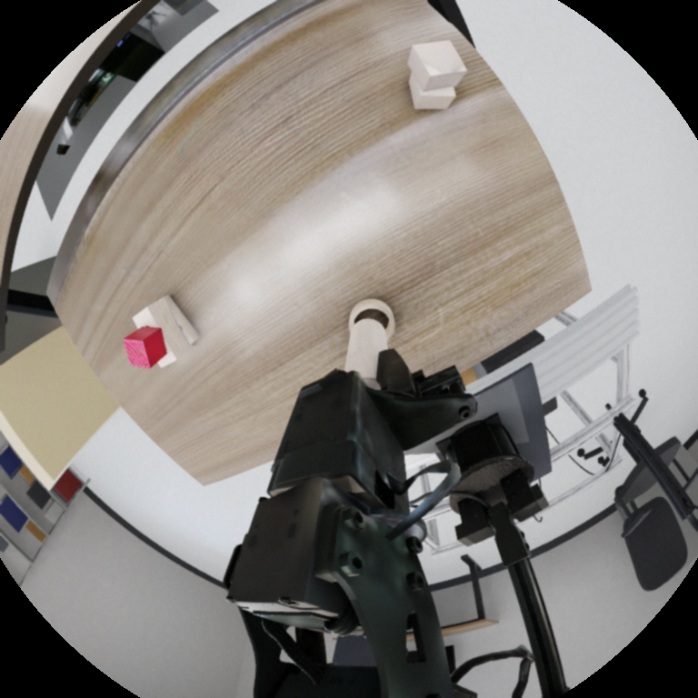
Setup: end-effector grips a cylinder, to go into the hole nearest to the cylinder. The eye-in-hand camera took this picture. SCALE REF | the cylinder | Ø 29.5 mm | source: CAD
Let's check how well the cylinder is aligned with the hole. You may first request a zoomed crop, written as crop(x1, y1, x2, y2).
crop(310, 260, 450, 400)
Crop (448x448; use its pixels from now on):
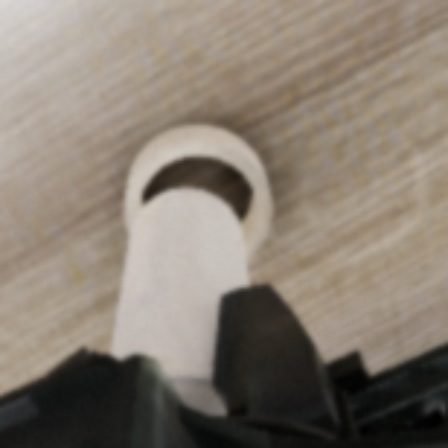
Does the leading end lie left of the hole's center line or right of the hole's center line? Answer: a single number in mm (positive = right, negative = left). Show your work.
Leading end at [186, 240], hole at [198, 212]
Gap along the axis ≈ 14.6 mm
Pushed straight in, it lands at [185, 219]
Its miss has a component of 12.9 px left
Scale that way ≈ 3.63 px/mm
Offset = 12.9 / 3.63 = 3.6 mm
Final answer: -3.6
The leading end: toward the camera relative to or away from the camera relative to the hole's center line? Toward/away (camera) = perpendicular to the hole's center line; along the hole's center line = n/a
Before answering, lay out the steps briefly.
Leading end at [186, 240], hole at [198, 212]
Gap along the axis ≈ 14.6 mm
Pushed straight in, it lands at [185, 219]
Its miss has a component of 7.2 px away from the camera
Scale that way ≈ 3.37 px/mm
Offset = 7.2 / 3.37 = 2.1 mm
Final answer: away
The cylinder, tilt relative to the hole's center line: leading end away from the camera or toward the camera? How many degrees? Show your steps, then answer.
Leading end at [186, 240]
50 mm back along its center line: [185, 331]
If it were straight, that would be at [188, 335]
The difference has a component of 3.2 px toward the camera
At about 4.13 px/mm, that's 3.2 / 4.13 = 0.8 mm
Its rear end leans asin(0.8 / 50) = 1° that way, so its leading end points away from the camera
Final answer: away, 1 degree
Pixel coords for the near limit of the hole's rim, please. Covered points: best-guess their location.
[196, 155]
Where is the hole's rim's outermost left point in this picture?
[139, 214]
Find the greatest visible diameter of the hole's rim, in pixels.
118 px
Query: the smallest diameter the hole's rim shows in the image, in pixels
109 px
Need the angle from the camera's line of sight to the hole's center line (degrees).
22 degrees
